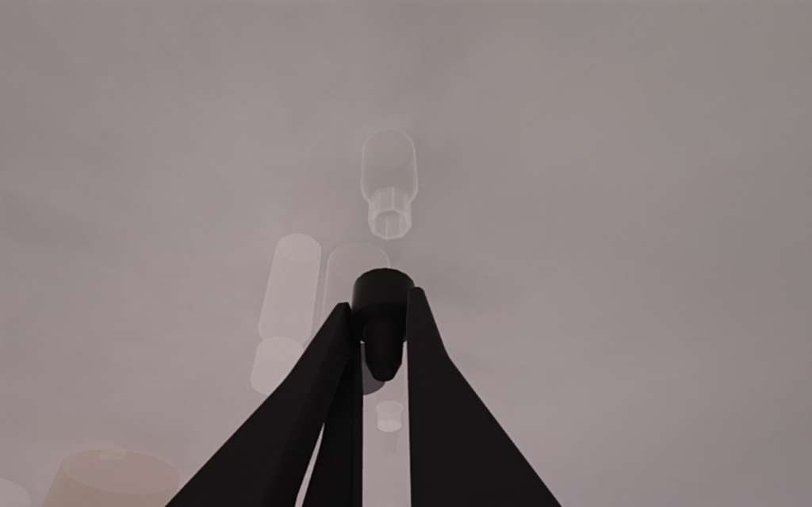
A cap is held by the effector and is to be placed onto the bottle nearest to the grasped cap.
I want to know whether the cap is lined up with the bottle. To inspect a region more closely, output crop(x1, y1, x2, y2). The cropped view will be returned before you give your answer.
crop(290, 150, 570, 430)
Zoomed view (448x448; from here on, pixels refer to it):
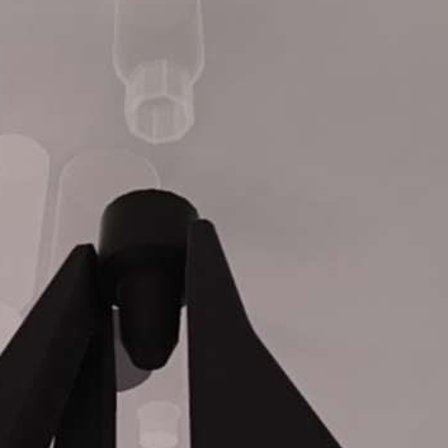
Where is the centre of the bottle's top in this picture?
[159, 118]
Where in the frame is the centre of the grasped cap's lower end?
[150, 225]
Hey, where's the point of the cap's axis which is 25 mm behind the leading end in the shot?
[147, 338]
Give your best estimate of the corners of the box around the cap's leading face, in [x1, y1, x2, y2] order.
[100, 188, 201, 259]
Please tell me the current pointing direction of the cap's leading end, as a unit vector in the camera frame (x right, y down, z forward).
[-0.01, -0.66, 0.76]
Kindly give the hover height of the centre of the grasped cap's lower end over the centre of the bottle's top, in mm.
24.4 mm
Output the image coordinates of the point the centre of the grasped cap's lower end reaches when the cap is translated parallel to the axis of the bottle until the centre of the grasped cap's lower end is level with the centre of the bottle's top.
[150, 136]
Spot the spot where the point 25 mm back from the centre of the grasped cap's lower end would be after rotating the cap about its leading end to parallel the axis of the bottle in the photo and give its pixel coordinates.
[151, 343]
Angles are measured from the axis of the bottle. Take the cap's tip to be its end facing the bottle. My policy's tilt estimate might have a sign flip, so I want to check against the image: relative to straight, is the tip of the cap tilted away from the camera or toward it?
The tip is tilted away from the camera.
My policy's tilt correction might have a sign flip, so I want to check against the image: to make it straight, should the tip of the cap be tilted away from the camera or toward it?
The tip should be tilted toward the camera.
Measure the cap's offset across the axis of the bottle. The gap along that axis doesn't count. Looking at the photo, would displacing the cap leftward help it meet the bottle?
No
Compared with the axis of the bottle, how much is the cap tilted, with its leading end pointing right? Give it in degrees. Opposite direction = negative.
1
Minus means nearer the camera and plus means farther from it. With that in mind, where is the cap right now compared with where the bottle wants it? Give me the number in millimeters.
+4.7 mm
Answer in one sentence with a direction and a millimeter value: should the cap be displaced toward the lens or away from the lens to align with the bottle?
It should be displaced 4.7 mm toward the lens.
